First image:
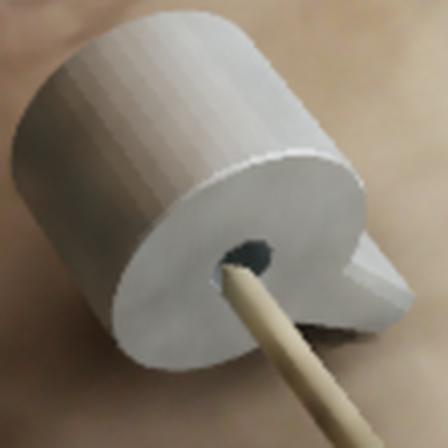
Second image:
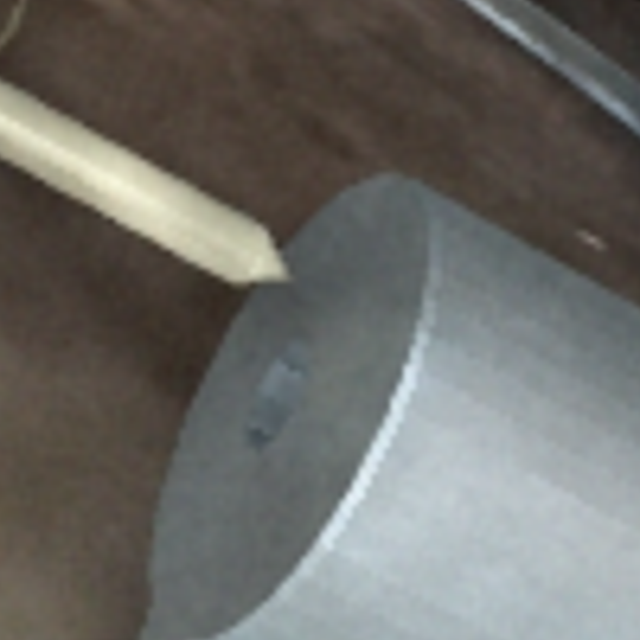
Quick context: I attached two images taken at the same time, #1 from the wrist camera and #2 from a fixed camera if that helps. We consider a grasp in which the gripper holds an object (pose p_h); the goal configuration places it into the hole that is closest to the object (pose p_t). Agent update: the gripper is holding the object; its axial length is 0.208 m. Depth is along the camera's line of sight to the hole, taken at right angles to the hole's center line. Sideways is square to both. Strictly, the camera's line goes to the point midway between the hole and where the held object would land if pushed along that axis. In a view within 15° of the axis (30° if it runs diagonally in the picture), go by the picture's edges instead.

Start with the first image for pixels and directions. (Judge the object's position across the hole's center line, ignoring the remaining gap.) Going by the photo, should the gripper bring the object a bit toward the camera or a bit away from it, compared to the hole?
A bit away from the camera, 6.5 mm.

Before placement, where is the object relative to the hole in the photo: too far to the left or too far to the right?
It's too far to the left.
